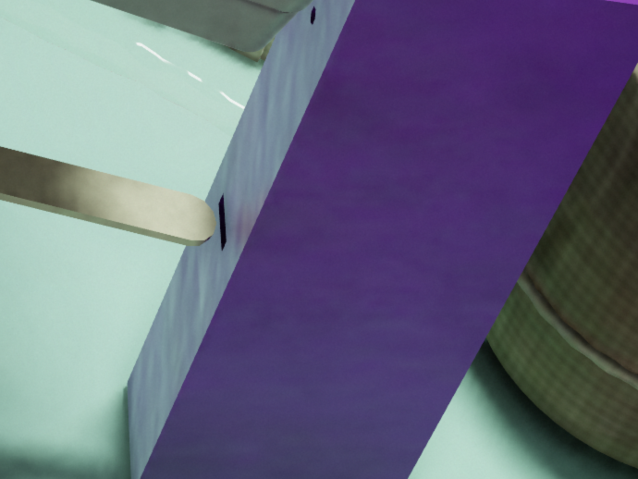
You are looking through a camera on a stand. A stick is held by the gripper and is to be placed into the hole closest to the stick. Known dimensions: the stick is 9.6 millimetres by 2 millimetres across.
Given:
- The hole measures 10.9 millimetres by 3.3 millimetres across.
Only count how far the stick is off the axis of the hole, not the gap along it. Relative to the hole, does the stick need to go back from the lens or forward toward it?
Back from the lens, 3.2 mm.
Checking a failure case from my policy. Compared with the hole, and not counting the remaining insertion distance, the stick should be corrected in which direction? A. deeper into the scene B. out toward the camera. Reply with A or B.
A
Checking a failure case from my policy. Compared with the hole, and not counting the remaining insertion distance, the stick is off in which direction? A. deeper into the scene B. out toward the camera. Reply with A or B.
B
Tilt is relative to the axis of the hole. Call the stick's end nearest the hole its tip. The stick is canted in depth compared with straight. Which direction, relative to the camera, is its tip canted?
Away from the camera
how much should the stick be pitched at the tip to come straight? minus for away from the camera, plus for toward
+8°
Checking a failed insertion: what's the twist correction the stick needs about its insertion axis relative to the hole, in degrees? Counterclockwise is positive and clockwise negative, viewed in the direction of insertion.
5°
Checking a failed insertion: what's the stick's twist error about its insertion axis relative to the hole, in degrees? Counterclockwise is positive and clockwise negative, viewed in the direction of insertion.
-5°
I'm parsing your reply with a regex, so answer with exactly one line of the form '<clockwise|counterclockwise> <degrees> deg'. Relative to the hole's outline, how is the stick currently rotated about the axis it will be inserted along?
clockwise 5 deg
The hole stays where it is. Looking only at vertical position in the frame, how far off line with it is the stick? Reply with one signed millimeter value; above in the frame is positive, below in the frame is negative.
-0.9 mm
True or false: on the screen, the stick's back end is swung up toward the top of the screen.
True
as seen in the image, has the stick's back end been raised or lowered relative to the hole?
it's been raised.
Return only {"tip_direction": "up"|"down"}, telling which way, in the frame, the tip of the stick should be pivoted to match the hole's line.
{"tip_direction": "up"}
